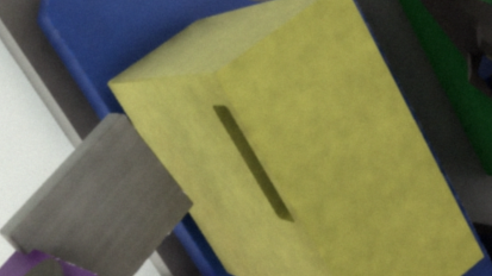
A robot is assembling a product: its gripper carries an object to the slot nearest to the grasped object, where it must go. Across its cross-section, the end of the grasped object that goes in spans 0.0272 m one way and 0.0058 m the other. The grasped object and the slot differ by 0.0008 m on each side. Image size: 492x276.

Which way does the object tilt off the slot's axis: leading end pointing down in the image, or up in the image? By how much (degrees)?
12° up
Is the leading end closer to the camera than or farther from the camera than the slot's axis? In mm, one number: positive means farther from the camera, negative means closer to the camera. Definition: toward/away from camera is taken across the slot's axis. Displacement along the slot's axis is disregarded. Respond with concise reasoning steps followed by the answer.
Leading end at [153, 158], slot at [253, 164]
Gap along the axis ≈ 13.9 mm
Pushed straight in, it lands at [204, 121]
Its miss has a component of 14.1 px farther from the camera
Scale that way ≈ 1.54 px/mm
Offset = 14.1 / 1.54 = 9.2 mm
Answer: 9.2
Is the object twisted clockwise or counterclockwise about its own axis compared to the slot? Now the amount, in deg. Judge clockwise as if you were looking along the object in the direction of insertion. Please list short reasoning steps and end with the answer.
Across its leading end, its midline runs from [116, 111] to [188, 202]
Matched to the slot, that would run from [111, 111] to [193, 203]
So it's rolled about 10° clockwise
Answer: 10° clockwise
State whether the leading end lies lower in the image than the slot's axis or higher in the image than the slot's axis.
higher
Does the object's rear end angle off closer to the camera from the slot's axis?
yes
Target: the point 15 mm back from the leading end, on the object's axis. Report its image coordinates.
[108, 210]
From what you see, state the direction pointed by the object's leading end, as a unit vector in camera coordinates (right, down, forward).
[0.63, -0.72, 0.29]
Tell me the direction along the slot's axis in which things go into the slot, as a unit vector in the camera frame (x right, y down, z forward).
[0.79, -0.58, 0.19]
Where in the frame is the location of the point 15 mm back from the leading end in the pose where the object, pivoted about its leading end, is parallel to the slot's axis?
[96, 200]
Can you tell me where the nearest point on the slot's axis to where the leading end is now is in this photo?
[200, 204]
